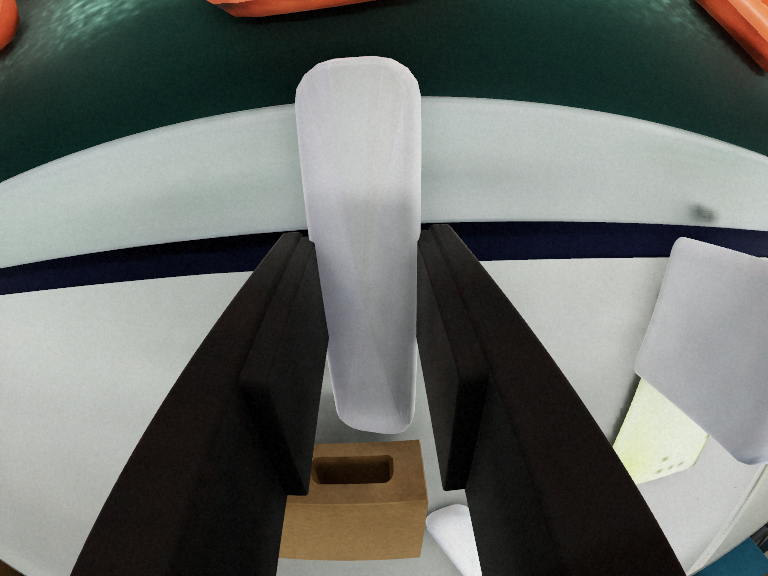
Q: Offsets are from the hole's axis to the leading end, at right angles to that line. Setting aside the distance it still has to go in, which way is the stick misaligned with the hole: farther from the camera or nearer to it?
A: Farther
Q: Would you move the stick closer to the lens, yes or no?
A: Yes
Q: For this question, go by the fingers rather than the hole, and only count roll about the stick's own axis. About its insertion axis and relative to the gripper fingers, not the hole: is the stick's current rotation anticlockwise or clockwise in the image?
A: clockwise
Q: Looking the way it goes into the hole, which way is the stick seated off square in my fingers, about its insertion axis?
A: Clockwise
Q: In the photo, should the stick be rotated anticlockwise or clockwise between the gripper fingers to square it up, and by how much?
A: It should be rotated 13.0° anticlockwise between the fingers.
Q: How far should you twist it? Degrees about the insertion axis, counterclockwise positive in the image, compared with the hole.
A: +13.2
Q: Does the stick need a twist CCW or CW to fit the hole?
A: It needs a 13.2° twist CCW.
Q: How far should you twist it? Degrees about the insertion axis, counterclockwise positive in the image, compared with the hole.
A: +13.2
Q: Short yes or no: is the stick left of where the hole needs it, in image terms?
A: No
